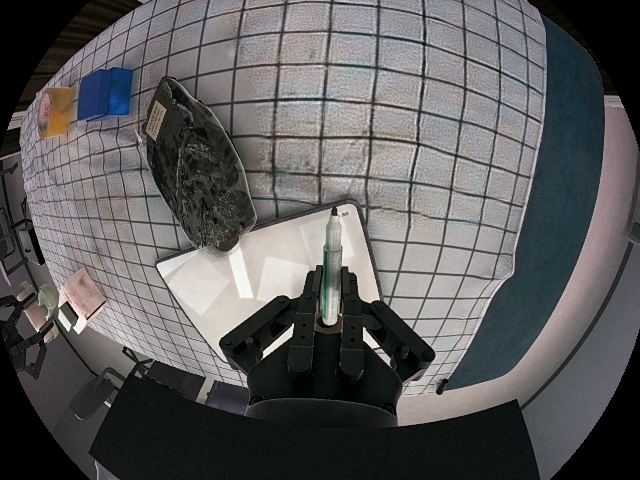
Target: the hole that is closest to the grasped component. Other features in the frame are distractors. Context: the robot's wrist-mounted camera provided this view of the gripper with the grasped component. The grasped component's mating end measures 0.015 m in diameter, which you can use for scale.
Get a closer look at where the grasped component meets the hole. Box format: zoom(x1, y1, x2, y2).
zoom(280, 240, 380, 340)
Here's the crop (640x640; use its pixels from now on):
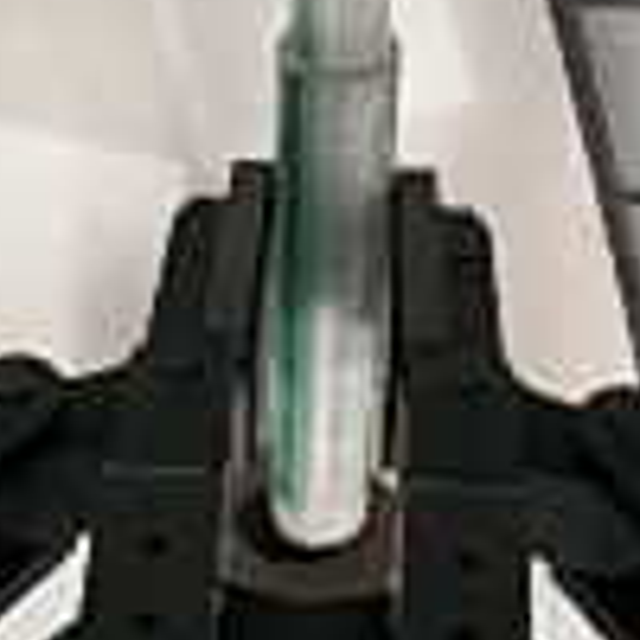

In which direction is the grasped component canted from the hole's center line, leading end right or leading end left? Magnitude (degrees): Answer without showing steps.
Right, 4°

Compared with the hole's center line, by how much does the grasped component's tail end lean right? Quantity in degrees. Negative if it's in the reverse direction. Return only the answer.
-4

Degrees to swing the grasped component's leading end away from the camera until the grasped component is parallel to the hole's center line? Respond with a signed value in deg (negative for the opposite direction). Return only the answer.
-6

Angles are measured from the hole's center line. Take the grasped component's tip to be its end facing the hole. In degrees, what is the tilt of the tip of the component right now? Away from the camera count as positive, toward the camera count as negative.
+6°

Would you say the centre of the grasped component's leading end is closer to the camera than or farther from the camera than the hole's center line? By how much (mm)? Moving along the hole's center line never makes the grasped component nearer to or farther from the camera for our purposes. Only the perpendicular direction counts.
Closer, 1.5 mm
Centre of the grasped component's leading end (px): (317, 513)
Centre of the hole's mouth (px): (293, 523)
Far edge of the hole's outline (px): (300, 485)
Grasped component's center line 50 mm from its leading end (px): (329, 283)
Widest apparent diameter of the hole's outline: 116 px
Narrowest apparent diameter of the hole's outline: 80 px
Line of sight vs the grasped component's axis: 39°
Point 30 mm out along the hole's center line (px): (314, 385)
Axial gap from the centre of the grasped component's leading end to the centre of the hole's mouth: 4.7 mm
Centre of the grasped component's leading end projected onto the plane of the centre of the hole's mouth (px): (314, 533)
